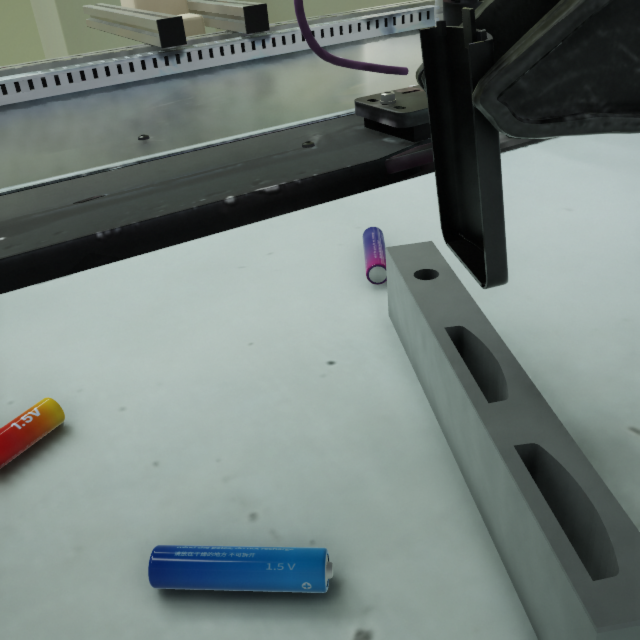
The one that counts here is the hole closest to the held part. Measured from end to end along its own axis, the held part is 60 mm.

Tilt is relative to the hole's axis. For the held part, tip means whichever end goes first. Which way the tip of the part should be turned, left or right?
It should be turned to the left.
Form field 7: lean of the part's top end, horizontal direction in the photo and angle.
Left, 6°
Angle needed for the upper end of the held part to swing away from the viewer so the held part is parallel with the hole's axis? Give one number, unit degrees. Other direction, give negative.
-1
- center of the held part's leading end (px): [478, 262]
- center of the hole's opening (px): [479, 359]
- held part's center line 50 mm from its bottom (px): [461, 59]
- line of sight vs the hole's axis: 57°
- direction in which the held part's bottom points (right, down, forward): [0.18, 0.87, 0.46]
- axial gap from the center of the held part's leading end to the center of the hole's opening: 29.9 mm
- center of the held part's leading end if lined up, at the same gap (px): [482, 262]
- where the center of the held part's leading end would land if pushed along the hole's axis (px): [476, 359]
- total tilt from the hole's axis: 6°
